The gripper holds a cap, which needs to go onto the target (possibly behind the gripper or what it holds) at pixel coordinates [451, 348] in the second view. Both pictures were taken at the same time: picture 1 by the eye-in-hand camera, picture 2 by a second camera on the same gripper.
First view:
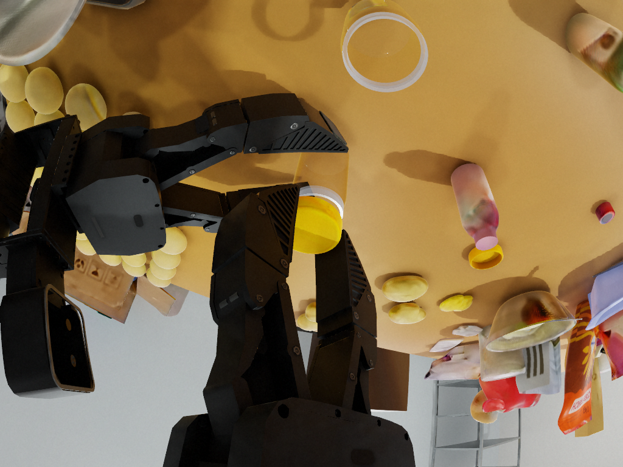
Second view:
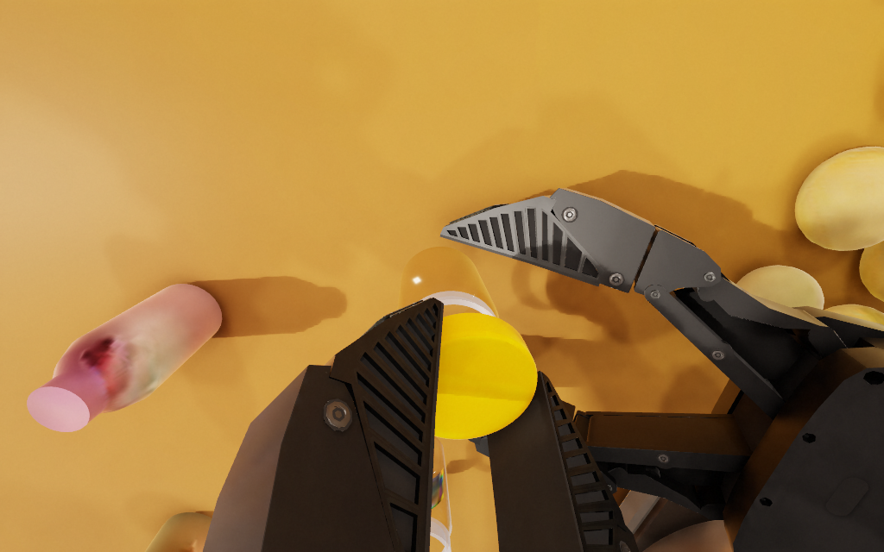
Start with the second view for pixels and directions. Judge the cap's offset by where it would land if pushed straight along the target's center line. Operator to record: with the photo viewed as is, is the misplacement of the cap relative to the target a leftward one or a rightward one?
Rightward

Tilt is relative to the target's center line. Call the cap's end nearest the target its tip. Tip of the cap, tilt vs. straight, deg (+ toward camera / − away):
7°

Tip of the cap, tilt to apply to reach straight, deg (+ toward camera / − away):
-7°

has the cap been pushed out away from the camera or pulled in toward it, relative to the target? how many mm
pushed out away from the camera, 2.3 mm

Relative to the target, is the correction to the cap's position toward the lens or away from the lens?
Toward the lens
